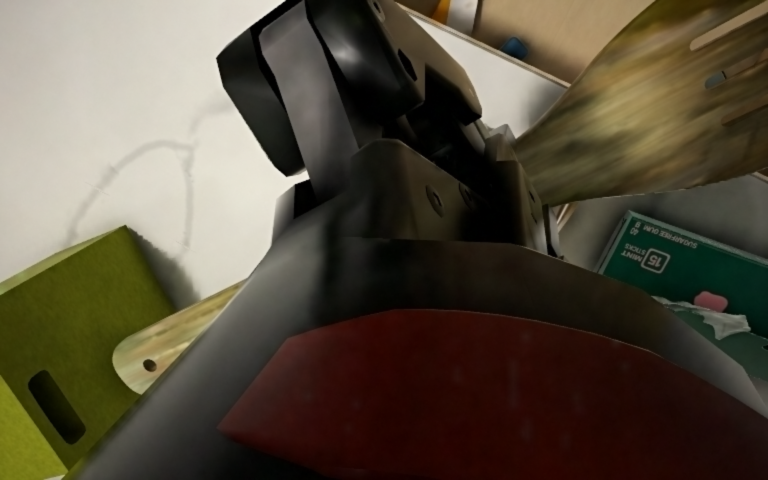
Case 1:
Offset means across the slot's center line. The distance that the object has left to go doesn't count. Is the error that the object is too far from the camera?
Yes
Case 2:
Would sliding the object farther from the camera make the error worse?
Yes
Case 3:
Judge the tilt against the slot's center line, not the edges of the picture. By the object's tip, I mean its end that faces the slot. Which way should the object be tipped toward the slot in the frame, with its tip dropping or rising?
rising
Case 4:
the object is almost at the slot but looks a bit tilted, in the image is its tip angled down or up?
its tip is angled down.
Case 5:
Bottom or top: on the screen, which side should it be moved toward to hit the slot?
bottom
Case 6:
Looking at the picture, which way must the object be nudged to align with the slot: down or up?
Down
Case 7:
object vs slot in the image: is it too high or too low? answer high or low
high
